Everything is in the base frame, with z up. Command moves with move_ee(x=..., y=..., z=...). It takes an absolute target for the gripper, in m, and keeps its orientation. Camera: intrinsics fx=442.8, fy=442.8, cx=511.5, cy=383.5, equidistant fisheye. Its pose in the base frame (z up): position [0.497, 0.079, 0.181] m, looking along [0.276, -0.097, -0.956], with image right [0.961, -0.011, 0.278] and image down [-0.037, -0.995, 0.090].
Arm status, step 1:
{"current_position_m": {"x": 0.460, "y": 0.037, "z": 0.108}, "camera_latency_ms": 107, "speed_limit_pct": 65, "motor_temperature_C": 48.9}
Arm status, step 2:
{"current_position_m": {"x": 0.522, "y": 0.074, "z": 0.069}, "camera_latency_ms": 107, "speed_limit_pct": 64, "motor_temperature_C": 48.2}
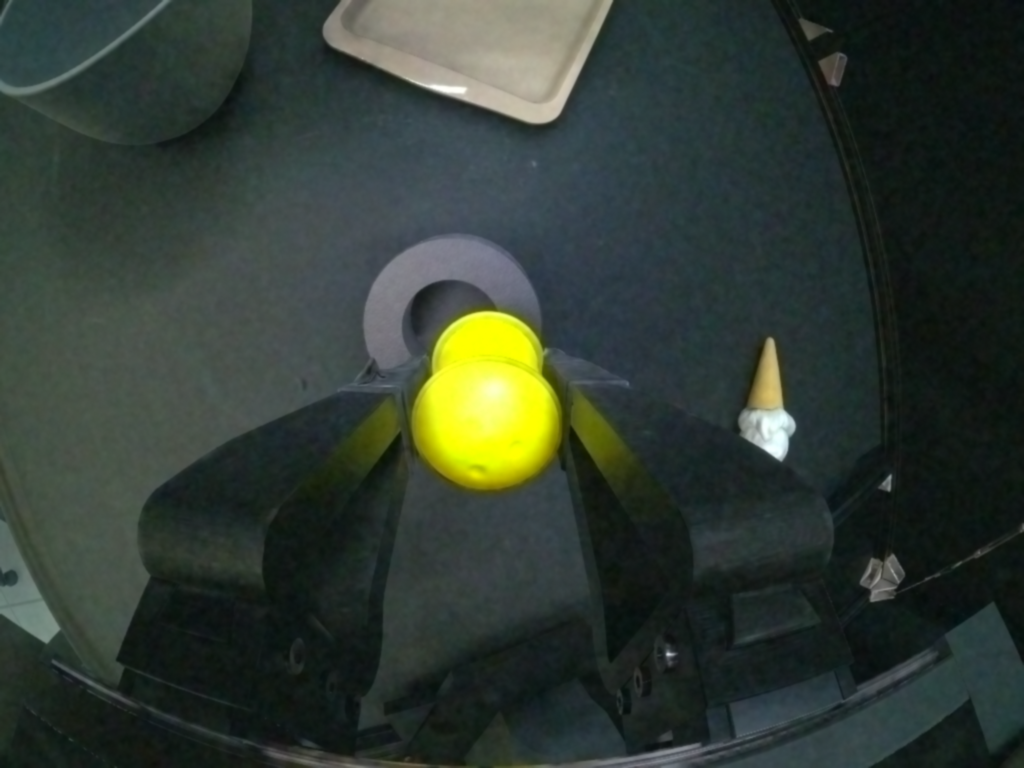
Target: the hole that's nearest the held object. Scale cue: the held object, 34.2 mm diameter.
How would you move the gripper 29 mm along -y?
move_ee(x=0.522, y=0.045, z=0.069)
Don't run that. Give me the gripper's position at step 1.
{"x": 0.460, "y": 0.037, "z": 0.108}
